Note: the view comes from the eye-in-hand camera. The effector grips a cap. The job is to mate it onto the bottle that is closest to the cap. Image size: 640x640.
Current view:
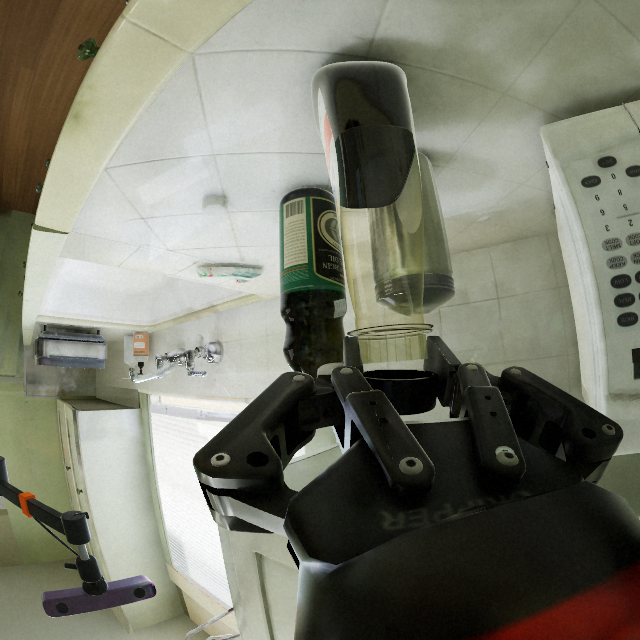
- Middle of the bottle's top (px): (392, 361)
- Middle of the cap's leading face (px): (396, 373)
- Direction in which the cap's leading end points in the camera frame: [0.00, -1.00, 0.04]
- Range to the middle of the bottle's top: 16.0 cm
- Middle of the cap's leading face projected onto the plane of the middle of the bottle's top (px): (395, 361)
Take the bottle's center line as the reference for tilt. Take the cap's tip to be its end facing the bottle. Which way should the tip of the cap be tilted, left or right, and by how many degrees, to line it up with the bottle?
Left, 5.0 degrees
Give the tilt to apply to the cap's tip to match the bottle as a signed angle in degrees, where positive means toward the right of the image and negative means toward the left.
-5.0°
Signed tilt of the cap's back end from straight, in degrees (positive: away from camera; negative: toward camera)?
+6.0°
